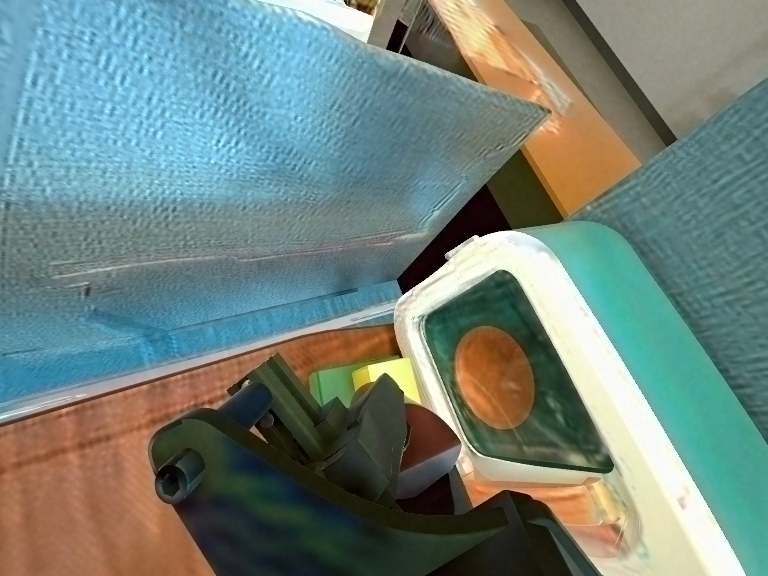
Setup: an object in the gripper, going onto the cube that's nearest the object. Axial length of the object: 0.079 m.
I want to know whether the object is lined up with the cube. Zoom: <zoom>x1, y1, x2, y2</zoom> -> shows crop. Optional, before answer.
<zoom>240, 310, 500, 570</zoom>
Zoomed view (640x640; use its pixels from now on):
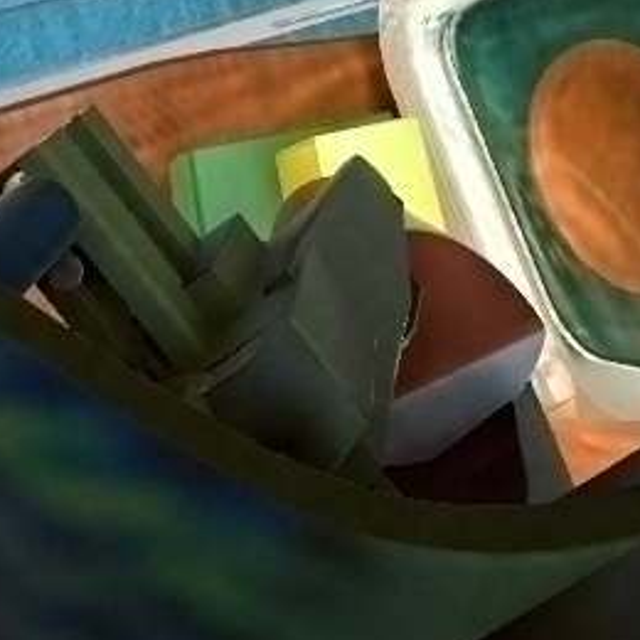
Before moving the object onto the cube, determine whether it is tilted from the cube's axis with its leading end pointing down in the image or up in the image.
up
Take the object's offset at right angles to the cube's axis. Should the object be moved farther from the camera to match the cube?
Yes
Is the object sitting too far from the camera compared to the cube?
No
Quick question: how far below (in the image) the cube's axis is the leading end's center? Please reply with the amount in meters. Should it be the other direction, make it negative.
0.0096
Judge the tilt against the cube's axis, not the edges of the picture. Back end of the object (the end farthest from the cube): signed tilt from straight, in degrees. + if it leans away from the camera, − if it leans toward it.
-14°
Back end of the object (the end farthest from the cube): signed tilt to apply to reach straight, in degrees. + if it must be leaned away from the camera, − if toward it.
14°
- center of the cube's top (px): [382, 187]
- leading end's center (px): [331, 240]
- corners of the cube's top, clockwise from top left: [312, 135], [418, 113], [450, 237], [341, 271]
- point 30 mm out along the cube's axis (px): [446, 174]
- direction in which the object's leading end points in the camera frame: [-0.20, 0.19, 0.96]
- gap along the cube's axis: 0.0046 m
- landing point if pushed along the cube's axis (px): [324, 240]
